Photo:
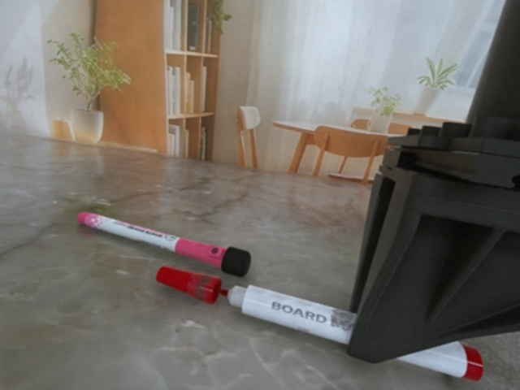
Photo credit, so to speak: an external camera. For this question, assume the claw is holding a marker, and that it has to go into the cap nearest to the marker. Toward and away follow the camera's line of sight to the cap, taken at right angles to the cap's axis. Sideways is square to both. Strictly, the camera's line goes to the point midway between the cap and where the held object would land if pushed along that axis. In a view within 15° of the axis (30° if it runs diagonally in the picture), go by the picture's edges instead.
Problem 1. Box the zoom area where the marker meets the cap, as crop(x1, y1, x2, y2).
crop(180, 230, 280, 330)
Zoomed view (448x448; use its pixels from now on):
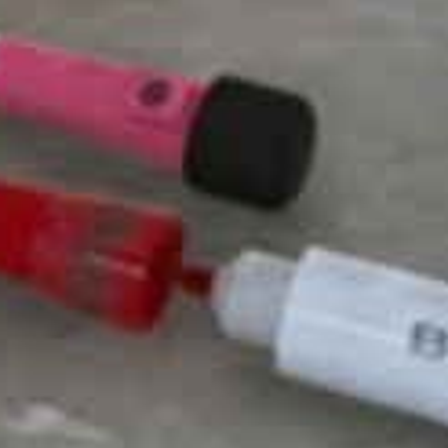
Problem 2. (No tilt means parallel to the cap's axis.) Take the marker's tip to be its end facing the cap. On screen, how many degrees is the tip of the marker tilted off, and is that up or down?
2°, down
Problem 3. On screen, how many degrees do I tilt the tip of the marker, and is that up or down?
2°, up
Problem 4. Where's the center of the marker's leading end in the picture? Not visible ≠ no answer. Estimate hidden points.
[174, 274]
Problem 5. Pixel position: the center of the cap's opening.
[162, 276]
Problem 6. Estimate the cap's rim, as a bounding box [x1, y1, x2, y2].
[137, 221, 184, 332]
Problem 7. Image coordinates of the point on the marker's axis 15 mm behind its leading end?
[295, 309]
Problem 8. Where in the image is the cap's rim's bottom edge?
[143, 332]
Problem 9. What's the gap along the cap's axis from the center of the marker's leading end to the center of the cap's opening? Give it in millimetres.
1.3 mm
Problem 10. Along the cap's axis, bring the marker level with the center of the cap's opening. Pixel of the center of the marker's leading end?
[164, 271]
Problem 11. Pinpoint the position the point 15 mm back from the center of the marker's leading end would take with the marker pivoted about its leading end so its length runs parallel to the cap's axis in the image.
[294, 312]
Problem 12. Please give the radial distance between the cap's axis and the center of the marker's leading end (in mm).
0.7
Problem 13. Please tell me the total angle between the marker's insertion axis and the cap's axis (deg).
2
